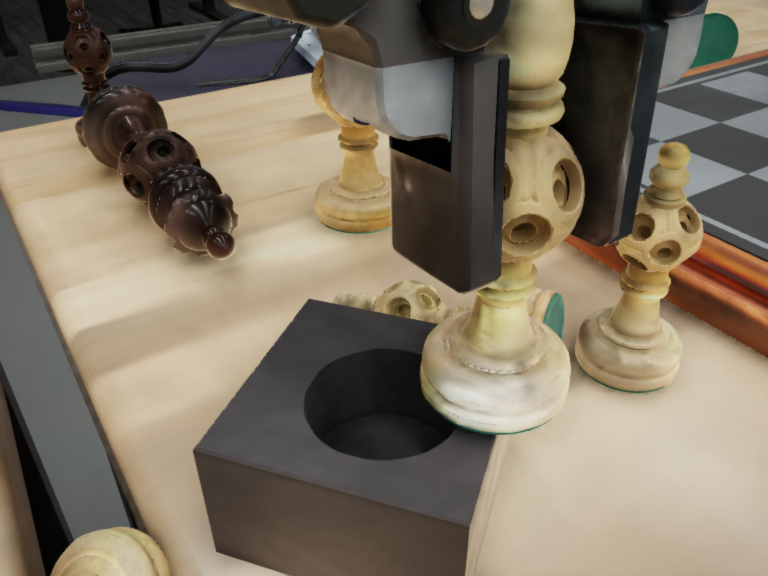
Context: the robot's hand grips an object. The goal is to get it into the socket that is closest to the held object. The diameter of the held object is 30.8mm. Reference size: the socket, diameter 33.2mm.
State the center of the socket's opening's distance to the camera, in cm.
14.5 cm
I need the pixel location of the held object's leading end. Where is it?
(491, 383)
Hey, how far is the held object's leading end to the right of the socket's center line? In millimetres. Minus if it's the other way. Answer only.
22.4
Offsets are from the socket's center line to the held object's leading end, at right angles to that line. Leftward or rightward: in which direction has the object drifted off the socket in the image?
Rightward
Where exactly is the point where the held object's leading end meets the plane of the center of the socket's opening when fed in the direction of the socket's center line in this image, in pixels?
(491, 387)
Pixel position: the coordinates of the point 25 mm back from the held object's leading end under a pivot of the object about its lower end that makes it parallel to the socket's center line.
(502, 284)
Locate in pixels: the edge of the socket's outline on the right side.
(464, 404)
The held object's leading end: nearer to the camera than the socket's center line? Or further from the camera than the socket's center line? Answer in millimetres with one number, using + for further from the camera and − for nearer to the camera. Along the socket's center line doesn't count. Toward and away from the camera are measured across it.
5.5
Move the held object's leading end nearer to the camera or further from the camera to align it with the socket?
Nearer
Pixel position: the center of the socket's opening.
(383, 399)
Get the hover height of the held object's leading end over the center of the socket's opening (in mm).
1.2
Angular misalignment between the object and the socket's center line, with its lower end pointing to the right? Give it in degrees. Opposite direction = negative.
0
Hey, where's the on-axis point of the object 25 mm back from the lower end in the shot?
(502, 284)
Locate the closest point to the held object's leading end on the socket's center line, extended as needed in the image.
(383, 394)
